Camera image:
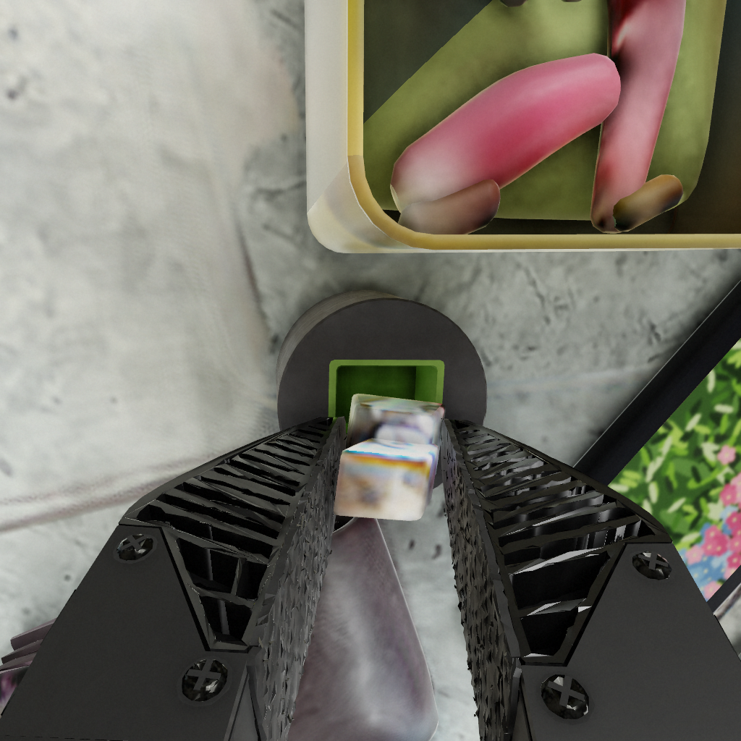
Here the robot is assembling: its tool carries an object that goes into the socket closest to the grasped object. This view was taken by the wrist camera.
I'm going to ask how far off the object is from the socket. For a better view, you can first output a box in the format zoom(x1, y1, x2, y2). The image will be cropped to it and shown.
zoom(280, 300, 520, 540)
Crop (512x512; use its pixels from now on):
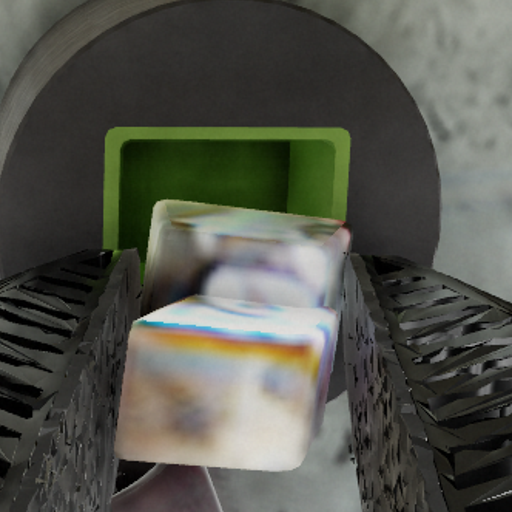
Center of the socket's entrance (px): (226, 226)
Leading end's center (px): (242, 286)
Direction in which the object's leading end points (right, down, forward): [-0.09, -0.11, 0.99]
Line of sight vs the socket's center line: 19°
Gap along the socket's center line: 4.8 mm
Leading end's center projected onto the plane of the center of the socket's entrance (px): (233, 273)

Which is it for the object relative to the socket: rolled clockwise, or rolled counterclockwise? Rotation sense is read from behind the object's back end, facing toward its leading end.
Clockwise

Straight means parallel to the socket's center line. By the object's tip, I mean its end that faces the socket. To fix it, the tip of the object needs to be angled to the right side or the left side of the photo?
It needs to be angled to the left side.

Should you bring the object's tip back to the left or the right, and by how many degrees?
The left, 5°

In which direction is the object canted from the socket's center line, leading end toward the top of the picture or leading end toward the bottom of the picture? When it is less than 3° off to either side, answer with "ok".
Down

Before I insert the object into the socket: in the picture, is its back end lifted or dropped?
Lifted

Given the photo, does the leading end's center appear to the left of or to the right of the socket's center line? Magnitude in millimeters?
Right, 0.9 mm

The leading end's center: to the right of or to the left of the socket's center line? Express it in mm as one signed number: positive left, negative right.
-0.9

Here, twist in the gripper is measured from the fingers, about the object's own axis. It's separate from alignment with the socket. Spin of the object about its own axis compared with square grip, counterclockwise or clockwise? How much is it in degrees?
Clockwise, 7°

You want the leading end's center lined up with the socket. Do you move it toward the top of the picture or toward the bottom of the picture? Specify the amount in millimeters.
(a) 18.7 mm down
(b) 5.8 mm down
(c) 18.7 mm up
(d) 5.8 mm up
d
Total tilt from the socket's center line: 7°
